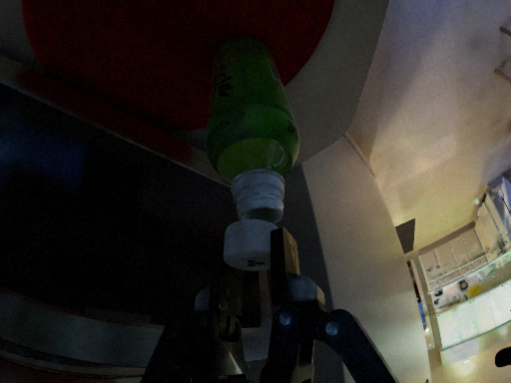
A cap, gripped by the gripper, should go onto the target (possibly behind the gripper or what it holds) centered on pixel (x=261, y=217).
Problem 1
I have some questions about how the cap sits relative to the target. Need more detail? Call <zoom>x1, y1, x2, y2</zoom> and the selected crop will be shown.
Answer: <zoom>180, 190, 280, 290</zoom>
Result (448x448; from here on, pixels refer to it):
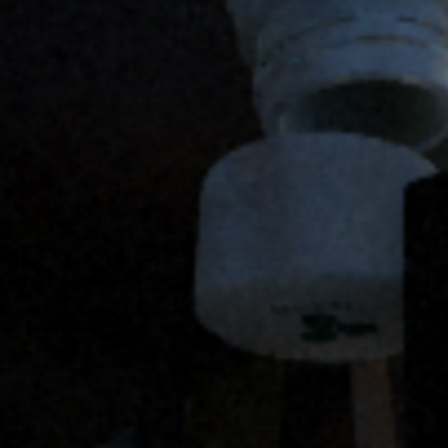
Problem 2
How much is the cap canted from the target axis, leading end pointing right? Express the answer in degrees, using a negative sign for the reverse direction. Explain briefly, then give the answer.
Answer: Leading end at [325, 191]
10 mm back along its center line: [323, 265]
If it were straight, that would be at [332, 266]
The difference has a component of 7.9 px left
At about 8.5 px/mm, that's 7.9 / 8.5 = 0.9 mm
Its rear end leans asin(0.9 / 10) = 5° that way, so its leading end points right
=> +5
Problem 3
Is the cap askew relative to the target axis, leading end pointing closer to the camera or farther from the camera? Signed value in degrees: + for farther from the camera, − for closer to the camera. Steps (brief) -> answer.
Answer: Leading end at [325, 191]
10 mm back along its center line: [323, 265]
If it were straight, that would be at [332, 266]
The difference has a component of 1.9 px closer to the camera
At about 3.04 px/mm, that's 1.9 / 3.04 = 0.6 mm
Its rear end leans asin(0.6 / 10) = 3° that way, so its leading end points farther from the camera
=> +3
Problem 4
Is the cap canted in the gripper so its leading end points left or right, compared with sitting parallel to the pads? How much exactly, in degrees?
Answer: 0°
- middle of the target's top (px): [362, 124]
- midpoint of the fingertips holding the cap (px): [338, 236]
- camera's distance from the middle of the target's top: 13.1 cm
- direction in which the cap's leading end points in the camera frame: [0.01, -0.78, 0.62]
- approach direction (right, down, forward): [-0.09, -0.82, 0.57]
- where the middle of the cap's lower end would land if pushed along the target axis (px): [320, 137]
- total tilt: 6°
